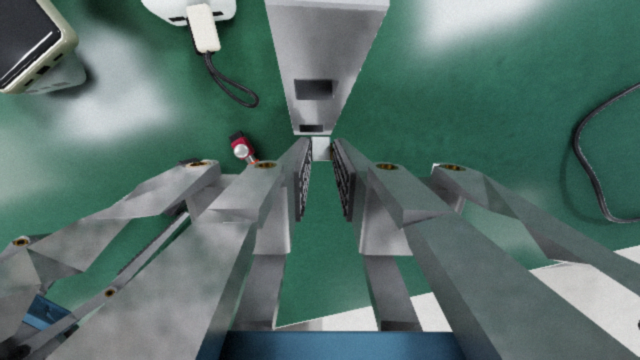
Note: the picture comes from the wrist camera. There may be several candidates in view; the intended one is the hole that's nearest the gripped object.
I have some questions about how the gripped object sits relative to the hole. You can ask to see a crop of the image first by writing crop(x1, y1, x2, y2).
crop(280, 90, 380, 190)
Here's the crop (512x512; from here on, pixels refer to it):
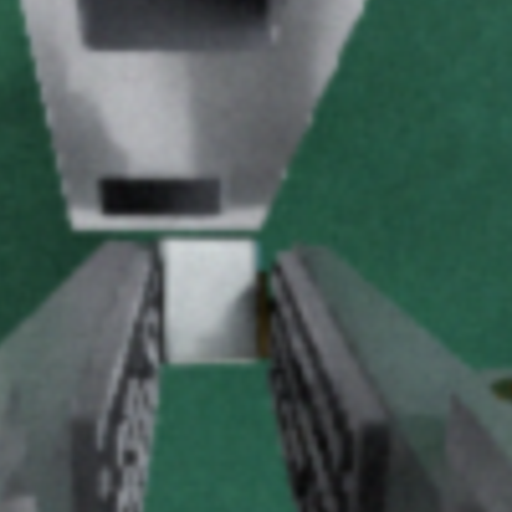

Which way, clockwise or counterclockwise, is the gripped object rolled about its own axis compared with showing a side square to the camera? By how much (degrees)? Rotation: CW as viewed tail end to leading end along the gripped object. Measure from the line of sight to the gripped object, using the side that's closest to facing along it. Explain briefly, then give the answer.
Across its leading end, its midline runs from (140, 241) to (244, 242)
Square to the camera, that would run from (137, 243) to (250, 240)
So it's rolled about 24° clockwise
Answer: Clockwise, 24°

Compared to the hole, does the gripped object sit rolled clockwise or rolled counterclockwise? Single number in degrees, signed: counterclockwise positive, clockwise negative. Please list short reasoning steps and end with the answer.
Across its leading end, its midline runs from (140, 241) to (244, 242)
Matched to the hole, that would run from (136, 243) to (250, 240)
So it's rolled about 20° clockwise
Answer: -20

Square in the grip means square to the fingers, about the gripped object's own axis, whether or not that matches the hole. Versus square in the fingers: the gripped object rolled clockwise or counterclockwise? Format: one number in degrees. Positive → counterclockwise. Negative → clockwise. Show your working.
Across its leading end, its midline runs from (140, 241) to (244, 242)
Square in the fingers, that would run from (137, 243) to (250, 240)
So it's rolled about 25° clockwise
Answer: -25

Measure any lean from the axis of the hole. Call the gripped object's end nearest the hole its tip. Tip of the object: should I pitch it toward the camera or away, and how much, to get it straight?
Away, 10°

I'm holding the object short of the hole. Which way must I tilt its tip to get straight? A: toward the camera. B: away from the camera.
B

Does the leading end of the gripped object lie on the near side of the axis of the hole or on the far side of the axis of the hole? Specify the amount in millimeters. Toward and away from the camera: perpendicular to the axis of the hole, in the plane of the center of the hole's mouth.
Unclear from this view: somewhere between 9.0 mm to the near side and 1.0 mm to the far side. I'd look again from closer, or from another side.
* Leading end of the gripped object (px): (193, 241)
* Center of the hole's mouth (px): (163, 198)
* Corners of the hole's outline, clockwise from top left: (96, 177), (233, 178), (221, 217), (101, 217)
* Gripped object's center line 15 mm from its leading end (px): (197, 347)
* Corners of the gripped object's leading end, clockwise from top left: (121, 246), (162, 235), (270, 237), (220, 247)
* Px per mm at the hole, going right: 6.8
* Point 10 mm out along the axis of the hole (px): (164, 266)
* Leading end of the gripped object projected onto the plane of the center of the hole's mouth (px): (192, 191)
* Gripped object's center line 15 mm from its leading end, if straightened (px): (195, 345)
